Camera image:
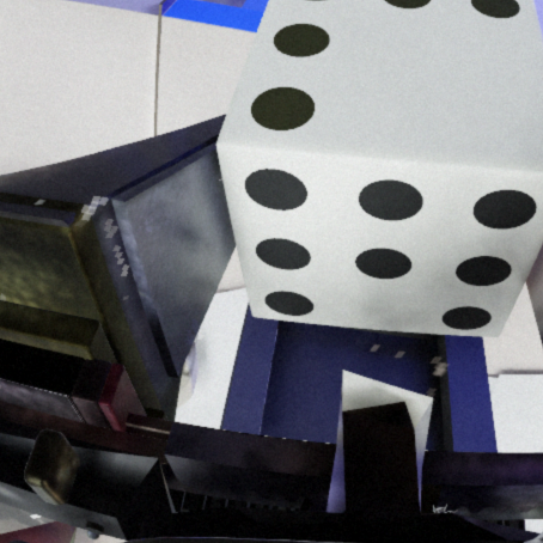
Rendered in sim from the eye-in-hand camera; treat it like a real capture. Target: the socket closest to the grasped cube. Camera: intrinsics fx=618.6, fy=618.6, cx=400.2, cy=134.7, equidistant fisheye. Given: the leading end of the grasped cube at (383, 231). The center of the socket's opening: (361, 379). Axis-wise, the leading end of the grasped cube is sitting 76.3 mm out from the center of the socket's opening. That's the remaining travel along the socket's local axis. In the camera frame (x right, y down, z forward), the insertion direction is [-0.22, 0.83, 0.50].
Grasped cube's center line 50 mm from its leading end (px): (399, 80)
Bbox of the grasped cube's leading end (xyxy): [251, 141, 500, 339]
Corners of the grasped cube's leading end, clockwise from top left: (289, 141), (488, 158), (500, 339), (251, 318)
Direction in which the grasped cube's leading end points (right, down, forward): [-0.08, 0.71, 0.70]
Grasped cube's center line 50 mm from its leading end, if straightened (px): (431, 55)
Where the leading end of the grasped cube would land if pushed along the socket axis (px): (337, 396)

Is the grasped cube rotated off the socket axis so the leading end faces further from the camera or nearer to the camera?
Further

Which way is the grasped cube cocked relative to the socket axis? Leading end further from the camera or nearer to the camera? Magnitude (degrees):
Further, 15°

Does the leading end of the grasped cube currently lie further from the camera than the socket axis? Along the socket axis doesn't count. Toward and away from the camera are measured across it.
No

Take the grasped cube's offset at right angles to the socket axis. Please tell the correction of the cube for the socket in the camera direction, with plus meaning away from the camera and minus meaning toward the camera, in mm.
+10 mm

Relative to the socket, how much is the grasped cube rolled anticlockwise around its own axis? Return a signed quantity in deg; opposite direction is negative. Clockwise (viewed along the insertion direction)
-1

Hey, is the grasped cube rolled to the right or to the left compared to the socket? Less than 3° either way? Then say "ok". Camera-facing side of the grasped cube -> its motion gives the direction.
ok

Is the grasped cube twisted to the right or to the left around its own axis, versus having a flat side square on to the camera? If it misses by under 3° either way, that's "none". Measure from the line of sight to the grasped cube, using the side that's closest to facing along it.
none

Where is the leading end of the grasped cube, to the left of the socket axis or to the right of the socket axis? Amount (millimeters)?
Left, 6 mm

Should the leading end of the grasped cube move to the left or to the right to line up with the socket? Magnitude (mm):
Right, 6 mm

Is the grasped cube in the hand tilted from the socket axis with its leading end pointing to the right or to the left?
Right

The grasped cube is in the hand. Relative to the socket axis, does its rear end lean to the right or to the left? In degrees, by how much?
Left, 5°
